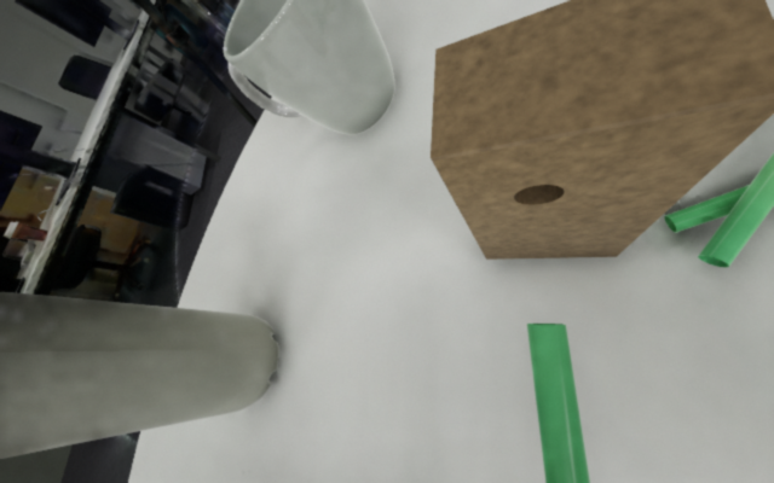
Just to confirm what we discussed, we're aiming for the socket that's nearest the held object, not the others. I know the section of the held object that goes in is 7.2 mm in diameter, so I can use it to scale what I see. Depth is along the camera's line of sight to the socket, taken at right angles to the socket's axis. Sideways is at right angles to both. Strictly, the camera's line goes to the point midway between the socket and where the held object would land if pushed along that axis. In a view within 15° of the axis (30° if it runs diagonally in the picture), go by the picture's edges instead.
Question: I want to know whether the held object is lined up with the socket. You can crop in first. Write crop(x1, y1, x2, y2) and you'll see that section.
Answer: crop(290, 43, 730, 483)
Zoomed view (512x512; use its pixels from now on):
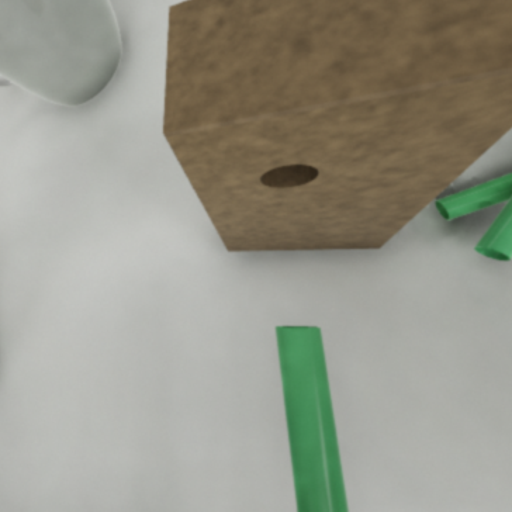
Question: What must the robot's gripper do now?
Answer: Tilt the held object's rear end 3.4 degrees left and 4.0 degrees to the near side, pivoting on its leading end. Shift the held object 4.9 mm to the far side. Then slide it straight in.
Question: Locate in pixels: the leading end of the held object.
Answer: (297, 326)
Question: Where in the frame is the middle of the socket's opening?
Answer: (288, 177)
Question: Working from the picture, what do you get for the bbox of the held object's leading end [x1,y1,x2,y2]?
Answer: [274, 326, 320, 327]
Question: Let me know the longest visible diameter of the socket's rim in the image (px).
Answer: 59
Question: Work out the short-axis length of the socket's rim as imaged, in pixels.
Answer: 22
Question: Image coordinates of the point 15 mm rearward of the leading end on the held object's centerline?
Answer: (309, 419)
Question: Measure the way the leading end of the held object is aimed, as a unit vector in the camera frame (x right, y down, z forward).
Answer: [0.00, -0.97, 0.25]
